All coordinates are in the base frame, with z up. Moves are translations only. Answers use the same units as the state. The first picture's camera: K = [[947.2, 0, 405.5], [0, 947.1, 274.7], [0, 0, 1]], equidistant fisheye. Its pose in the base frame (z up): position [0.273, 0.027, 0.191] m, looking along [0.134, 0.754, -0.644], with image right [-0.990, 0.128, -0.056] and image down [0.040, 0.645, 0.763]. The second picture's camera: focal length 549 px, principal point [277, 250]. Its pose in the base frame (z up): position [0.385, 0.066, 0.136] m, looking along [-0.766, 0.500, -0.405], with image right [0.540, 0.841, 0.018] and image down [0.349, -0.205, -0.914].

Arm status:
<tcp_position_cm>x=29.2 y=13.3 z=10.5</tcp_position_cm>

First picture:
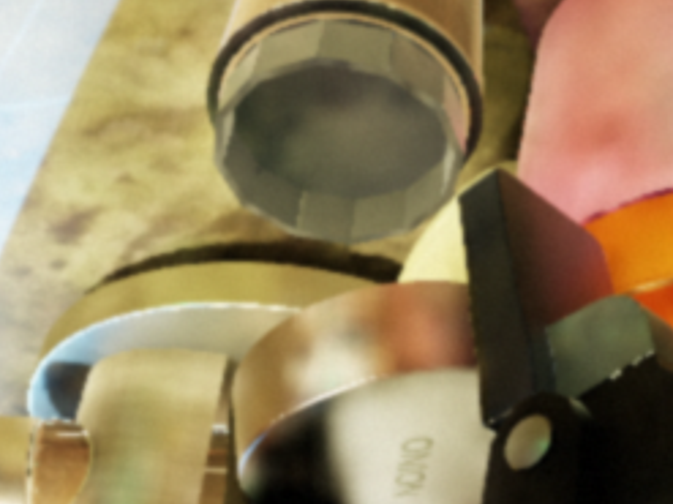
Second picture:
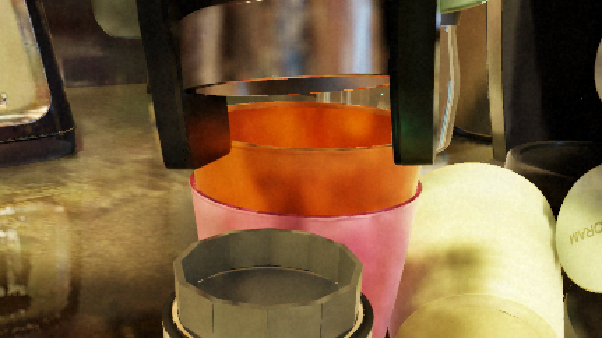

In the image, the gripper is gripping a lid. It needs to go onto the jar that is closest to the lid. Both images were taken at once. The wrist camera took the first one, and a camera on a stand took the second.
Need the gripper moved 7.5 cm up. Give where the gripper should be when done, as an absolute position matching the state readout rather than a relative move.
x=29.2 y=13.3 z=18.0

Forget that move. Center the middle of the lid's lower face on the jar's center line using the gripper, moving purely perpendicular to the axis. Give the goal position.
x=30.1 y=12.2 z=10.5
